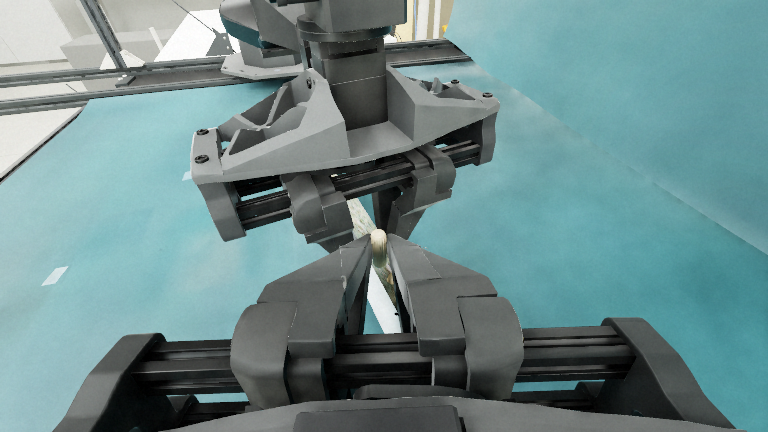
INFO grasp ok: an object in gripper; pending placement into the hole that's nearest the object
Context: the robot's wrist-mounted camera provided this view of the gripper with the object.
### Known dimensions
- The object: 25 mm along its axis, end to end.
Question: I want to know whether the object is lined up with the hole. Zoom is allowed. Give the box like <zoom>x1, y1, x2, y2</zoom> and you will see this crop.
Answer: <zoom>320, 210, 420, 310</zoom>
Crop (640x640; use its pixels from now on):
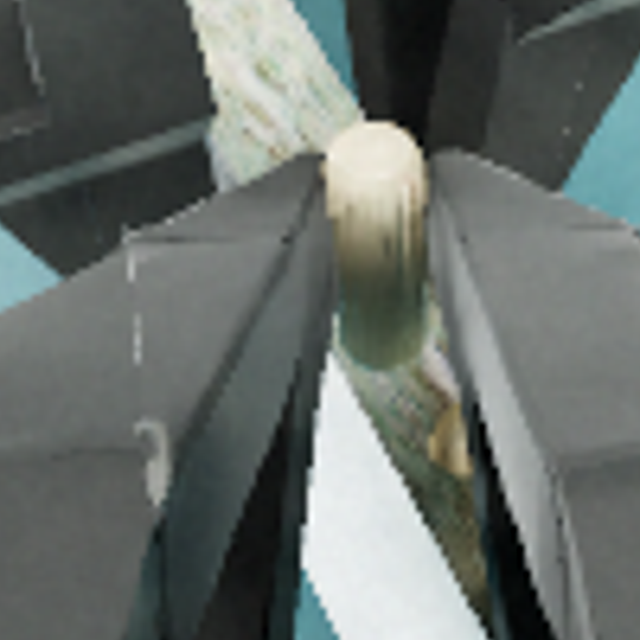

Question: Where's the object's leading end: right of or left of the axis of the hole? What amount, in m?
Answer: Left, 0.0077 m

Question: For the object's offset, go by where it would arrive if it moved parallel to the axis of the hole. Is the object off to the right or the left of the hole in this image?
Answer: The left

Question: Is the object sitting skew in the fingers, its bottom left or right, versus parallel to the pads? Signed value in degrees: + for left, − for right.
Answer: 0

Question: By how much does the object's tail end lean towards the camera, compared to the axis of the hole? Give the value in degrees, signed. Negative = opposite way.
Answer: 1

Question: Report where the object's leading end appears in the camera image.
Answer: [383, 347]

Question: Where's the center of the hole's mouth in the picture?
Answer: [473, 437]

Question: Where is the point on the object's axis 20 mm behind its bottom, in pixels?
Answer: [375, 187]

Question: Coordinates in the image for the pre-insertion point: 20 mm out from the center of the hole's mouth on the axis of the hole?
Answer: [473, 287]

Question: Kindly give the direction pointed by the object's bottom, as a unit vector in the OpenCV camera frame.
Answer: [0.03, 0.74, 0.67]

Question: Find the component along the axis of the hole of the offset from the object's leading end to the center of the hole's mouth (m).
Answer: 0.0098 m

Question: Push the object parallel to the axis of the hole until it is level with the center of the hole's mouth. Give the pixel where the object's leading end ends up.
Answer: [387, 417]

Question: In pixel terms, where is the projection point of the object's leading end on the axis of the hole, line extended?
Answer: [473, 366]

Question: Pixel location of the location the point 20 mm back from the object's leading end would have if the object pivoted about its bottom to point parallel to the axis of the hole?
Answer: [376, 185]
